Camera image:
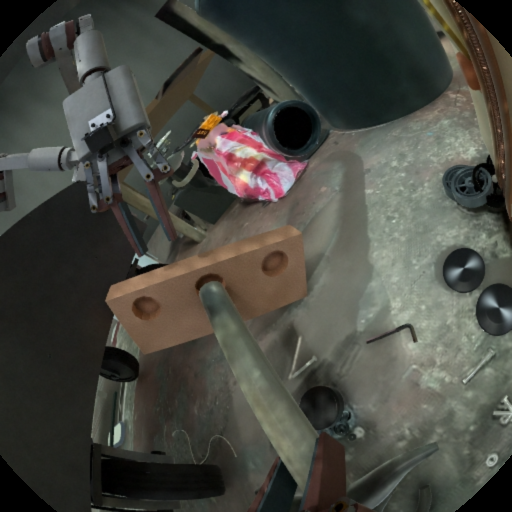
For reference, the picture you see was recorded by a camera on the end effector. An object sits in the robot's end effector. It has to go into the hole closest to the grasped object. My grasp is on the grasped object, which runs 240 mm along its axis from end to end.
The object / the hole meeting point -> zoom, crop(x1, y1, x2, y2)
crop(160, 250, 300, 390)
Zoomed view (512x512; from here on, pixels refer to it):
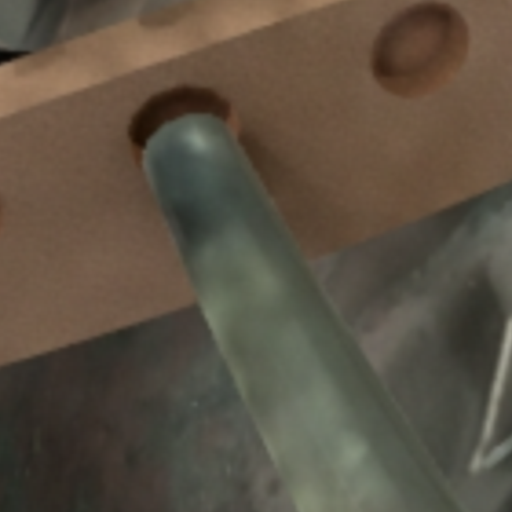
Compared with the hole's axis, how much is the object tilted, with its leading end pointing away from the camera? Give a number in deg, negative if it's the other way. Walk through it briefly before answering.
Leading end at (187, 148)
50 mm back along its center line: (247, 281)
If it were straight, that would be at (223, 263)
The difference has a component of 27.2 px farther from the camera
At about 2.97 px/mm, that's 27.2 / 2.97 = 9.2 mm
Its tail end leans asin(9.2 / 50) = 11° that way, so its leading end points closer to the camera
=> -11
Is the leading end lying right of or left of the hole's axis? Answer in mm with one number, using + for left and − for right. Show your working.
Leading end at (187, 148), hole at (183, 135)
Gap along the axis ≈ 6.3 mm
Pushed straight in, it lands at (183, 136)
Its miss has a component of 0.2 px left
Scale that way ≈ 3.41 px/mm
Offset = 0.2 / 3.41 = 0.1 mm
=> 0.1
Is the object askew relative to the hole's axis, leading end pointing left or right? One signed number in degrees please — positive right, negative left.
-5
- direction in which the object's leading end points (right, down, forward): [-0.43, -0.55, 0.72]
